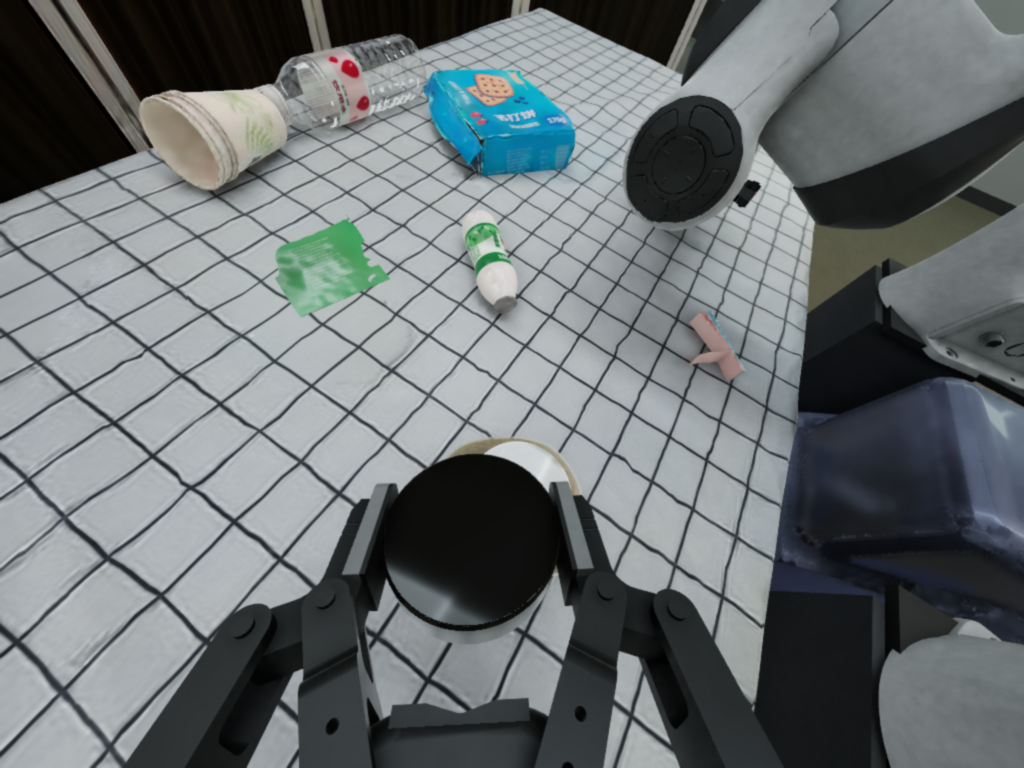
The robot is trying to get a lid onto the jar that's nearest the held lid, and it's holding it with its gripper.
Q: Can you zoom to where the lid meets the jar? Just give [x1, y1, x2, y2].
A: [240, 348, 660, 768]
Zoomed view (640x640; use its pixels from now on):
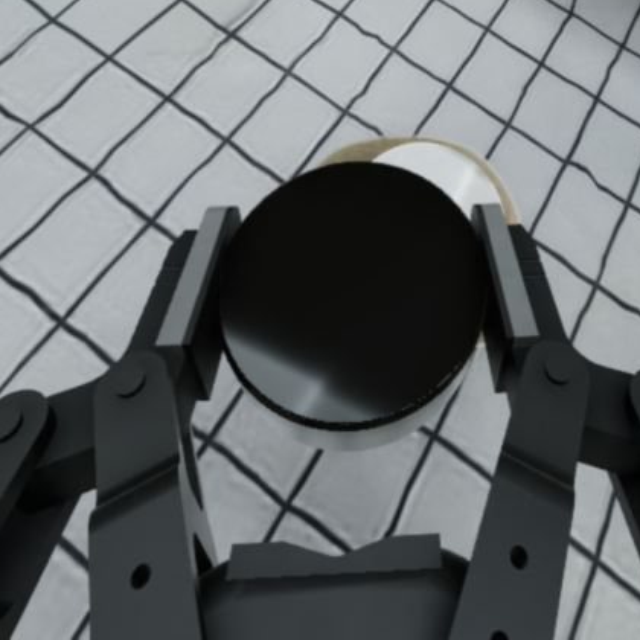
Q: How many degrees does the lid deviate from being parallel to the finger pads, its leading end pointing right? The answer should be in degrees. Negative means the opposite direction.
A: -1
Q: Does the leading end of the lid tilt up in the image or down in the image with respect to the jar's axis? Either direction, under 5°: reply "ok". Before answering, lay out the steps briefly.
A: Leading end at [356, 301]
10 mm back along its center line: [355, 283]
If it were straight, that would be at [359, 298]
The difference has a component of 14.7 px up in the image
At about 4.51 px/mm, that's 14.7 / 4.51 = 3.3 mm
Its rear end leans asin(3.3 / 10) = 19° that way, so its leading end points down in the image
=> down
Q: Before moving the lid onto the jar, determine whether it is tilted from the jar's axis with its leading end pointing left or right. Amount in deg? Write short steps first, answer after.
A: Leading end at [356, 301]
10 mm back along its center line: [355, 283]
If it were straight, that would be at [359, 298]
The difference has a component of 4.6 px left
At about 4.13 px/mm, that's 4.6 / 4.13 = 1.1 mm
Its rear end leans asin(1.1 / 10) = 6° that way, so its leading end points right
=> right, 6°
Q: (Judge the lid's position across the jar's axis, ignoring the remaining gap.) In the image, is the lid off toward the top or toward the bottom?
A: Bottom
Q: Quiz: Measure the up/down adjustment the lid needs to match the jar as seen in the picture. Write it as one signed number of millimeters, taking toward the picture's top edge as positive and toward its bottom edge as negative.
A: +25.1 mm
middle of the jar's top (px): [427, 220]
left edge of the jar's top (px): [344, 216]
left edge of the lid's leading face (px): [231, 305]
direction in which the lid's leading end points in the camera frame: [-0.05, 0.74, 0.67]
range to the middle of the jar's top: 17.5 cm
